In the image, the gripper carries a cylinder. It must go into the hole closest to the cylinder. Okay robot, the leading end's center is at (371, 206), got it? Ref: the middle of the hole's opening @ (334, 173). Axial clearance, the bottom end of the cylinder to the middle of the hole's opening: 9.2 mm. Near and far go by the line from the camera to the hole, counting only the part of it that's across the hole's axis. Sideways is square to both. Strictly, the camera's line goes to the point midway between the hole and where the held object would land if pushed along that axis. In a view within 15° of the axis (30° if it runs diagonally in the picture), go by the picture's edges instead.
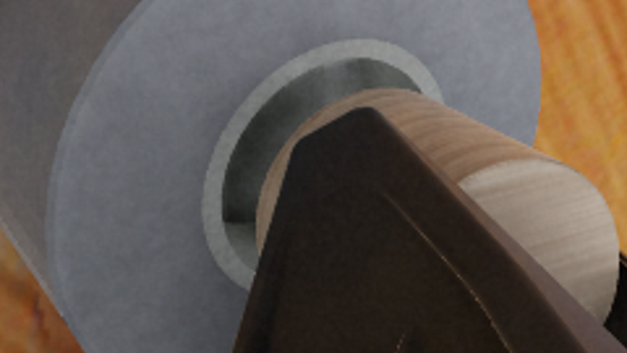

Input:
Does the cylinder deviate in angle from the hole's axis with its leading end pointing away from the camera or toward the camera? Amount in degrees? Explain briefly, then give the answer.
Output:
If it were straight, the cylinder would be seen about 46° from end-on
It's seen about 35° from end-on
Its back end leans 46 - 35 = 11° toward the camera, so its leading end points away from the camera
Answer: Away, 11°

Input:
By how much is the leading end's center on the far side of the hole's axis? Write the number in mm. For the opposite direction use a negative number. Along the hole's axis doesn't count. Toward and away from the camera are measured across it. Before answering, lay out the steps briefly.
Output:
Leading end at (371, 206), hole at (334, 173)
Gap along the axis ≈ 9.2 mm
Pushed straight in, it lands at (331, 175)
Its miss has a component of 1.5 px toward the camera
Scale that way ≈ 5.65 px/mm
Offset = 1.5 / 5.65 = 0.3 mm
Answer: -0.3

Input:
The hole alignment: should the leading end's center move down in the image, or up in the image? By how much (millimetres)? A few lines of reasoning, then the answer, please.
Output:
Leading end at (371, 206), hole at (334, 173)
Gap along the axis ≈ 9.2 mm
Pushed straight in, it lands at (331, 175)
Its miss has a component of 2.6 px down in the image
Scale that way ≈ 7.74 px/mm
Offset = 2.6 / 7.74 = 0.3 mm
Answer: Up, 0.3 mm

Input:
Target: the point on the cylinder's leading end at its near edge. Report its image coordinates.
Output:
(285, 139)

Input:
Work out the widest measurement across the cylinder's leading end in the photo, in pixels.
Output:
249 px

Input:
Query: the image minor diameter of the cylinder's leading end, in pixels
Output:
201 px

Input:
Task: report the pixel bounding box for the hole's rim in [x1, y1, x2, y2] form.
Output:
[221, 58, 432, 282]

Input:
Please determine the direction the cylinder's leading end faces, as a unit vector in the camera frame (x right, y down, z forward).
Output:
[-0.53, -0.26, 0.81]
